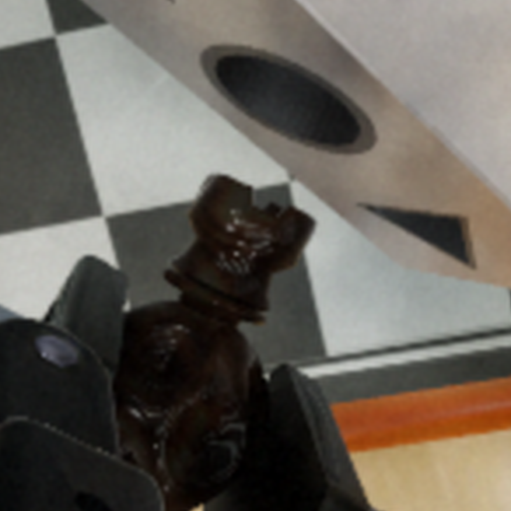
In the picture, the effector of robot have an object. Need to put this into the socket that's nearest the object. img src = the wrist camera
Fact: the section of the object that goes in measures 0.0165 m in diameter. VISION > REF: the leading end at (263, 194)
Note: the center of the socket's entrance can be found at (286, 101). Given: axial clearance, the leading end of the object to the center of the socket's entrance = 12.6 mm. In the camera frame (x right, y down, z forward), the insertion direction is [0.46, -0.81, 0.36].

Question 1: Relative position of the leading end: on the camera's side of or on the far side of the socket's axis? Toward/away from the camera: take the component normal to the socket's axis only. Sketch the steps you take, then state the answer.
Leading end at (263, 194), socket at (286, 101)
Gap along the axis ≈ 12.6 mm
Pushed straight in, it lands at (303, 117)
Its miss has a component of 5.9 px away from the camera
Scale that way ≈ 2.6 px/mm
Offset = 5.9 / 2.6 = 2.3 mm
Answer: Far side
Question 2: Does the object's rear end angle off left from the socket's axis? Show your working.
Leading end at (263, 194)
30 mm back along its center line: (168, 405)
If it were straight, that would be at (156, 402)
The difference has a component of 12.6 px right
At about 7.94 px/mm, that's 12.6 / 7.94 = 1.6 mm
Its rear end leans asin(1.6 / 30) = 3° that way, so its leading end points left
Answer: No
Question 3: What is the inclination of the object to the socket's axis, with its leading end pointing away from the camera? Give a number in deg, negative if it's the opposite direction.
-11
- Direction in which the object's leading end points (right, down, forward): [0.42, -0.89, 0.18]
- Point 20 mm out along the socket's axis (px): (219, 227)
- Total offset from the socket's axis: 3.9 mm
